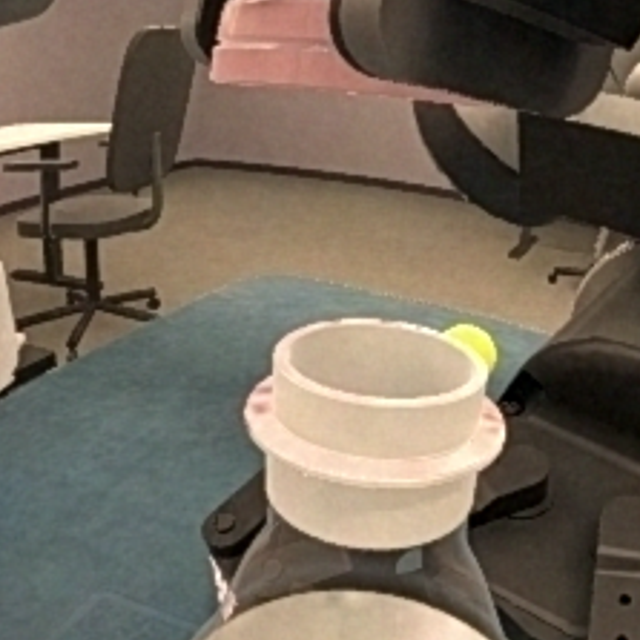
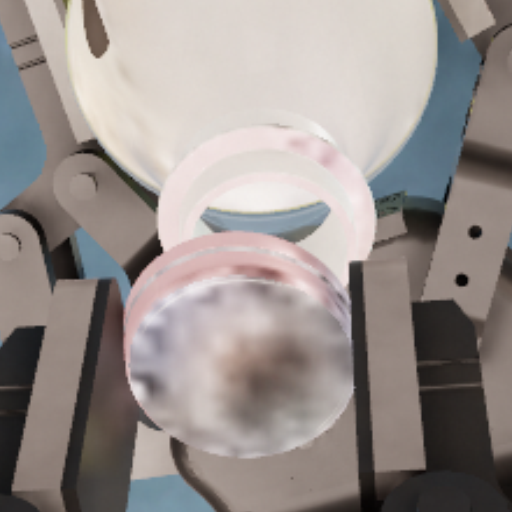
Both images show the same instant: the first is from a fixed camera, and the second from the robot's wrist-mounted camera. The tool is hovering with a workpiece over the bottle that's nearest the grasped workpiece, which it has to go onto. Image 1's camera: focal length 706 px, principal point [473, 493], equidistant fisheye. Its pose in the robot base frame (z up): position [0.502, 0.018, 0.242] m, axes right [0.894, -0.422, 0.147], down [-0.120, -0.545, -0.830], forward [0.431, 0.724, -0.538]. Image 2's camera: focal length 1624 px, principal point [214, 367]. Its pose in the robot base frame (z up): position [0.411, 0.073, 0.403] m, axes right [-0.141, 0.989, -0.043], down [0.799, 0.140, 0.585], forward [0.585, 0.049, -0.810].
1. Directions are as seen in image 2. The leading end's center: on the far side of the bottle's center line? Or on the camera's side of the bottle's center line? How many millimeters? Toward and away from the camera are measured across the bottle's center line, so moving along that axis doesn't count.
camera's side, 7.0 mm
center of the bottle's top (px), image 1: [381, 355]
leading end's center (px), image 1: [362, 89]
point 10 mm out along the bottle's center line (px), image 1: [390, 271]
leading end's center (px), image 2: [239, 329]
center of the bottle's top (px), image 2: [268, 251]
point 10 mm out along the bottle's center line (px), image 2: [267, 290]
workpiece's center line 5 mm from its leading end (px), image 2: [238, 354]
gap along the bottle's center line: 29.8 mm
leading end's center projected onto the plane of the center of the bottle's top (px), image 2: [246, 206]
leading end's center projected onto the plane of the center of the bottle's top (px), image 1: [335, 373]

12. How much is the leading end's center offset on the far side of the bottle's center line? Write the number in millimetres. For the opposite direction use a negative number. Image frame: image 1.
-6.1

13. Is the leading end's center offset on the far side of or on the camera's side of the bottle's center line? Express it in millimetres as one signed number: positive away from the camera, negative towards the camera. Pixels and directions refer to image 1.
-6.1
